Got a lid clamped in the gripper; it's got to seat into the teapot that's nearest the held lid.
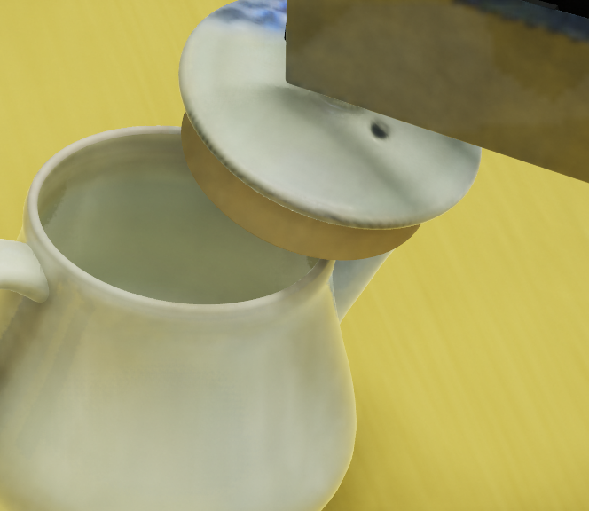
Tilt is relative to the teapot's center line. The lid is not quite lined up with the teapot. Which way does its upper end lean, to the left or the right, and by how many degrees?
To the right, 11°
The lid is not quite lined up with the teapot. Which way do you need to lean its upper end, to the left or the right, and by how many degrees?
To the left, 11°
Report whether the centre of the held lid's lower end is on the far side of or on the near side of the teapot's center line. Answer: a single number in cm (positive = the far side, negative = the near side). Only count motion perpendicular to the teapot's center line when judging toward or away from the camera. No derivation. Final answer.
1.12
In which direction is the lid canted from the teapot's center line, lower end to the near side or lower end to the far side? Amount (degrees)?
Far side, 8°
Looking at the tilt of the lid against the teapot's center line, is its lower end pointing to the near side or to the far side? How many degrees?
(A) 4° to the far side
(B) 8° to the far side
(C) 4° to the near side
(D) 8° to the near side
B
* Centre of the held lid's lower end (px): (304, 163)
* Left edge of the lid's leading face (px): (180, 123)
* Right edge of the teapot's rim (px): (327, 237)
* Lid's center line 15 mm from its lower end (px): (329, 111)
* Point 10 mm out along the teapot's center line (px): (189, 172)
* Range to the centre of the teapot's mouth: 56.4 cm
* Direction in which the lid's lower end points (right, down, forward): [-0.29, 0.66, 0.69]
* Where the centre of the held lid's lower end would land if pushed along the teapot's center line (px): (298, 199)
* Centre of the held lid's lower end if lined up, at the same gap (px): (188, 176)
